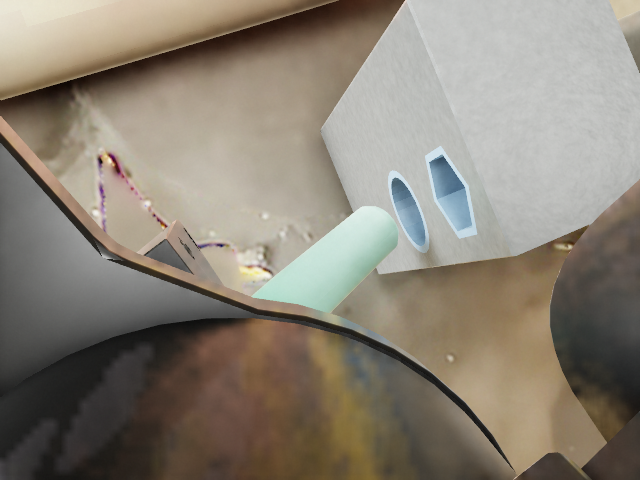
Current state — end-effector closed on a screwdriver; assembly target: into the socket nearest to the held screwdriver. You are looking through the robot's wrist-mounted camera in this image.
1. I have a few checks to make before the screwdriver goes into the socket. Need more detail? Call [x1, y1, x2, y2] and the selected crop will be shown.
[230, 100, 510, 380]
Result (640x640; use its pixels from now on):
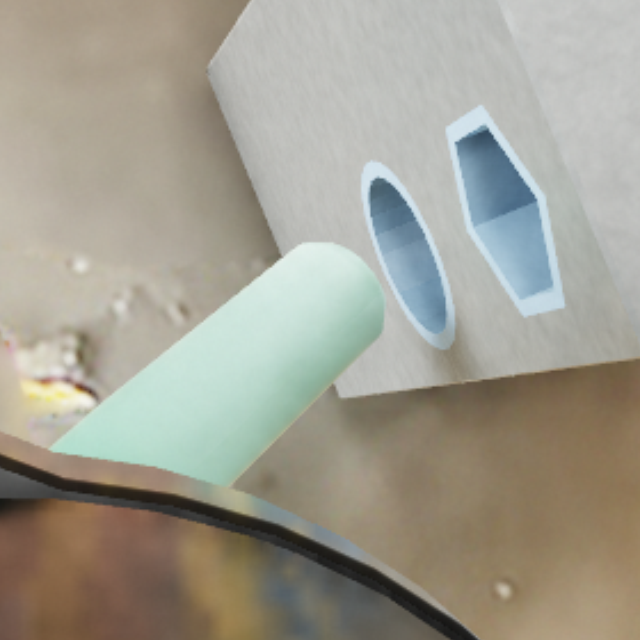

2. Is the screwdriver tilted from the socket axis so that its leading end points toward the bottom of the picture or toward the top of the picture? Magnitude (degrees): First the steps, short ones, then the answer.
Leading end at (357, 274)
30 mm back along its center line: (172, 437)
If it were straight, that would be at (116, 373)
The difference has a component of 78.9 px toward the bottom of the picture
At about 9.09 px/mm, that's 78.9 / 9.09 = 8.7 mm
Its tail end leans asin(8.7 / 30) = 17° that way, so its leading end points toward the top of the picture
Answer: up, 17°

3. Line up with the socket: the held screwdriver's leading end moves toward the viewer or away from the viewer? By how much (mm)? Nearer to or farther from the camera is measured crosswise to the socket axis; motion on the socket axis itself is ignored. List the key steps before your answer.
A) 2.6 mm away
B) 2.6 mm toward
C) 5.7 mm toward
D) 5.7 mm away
Leading end at (357, 274), socket at (406, 256)
Gap along the axis ≈ 8.0 mm
Pushed straight in, it lands at (419, 249)
Its miss has a component of 14.2 px toward the viewer
Scale that way ≈ 2.47 px/mm
Offset = 14.2 / 2.47 = 5.7 mm
Answer: D

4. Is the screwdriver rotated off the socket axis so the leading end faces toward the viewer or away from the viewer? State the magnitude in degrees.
away, 15°
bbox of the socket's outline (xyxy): [368, 176, 447, 334]
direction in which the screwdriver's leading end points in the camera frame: [0.70, -0.59, 0.40]
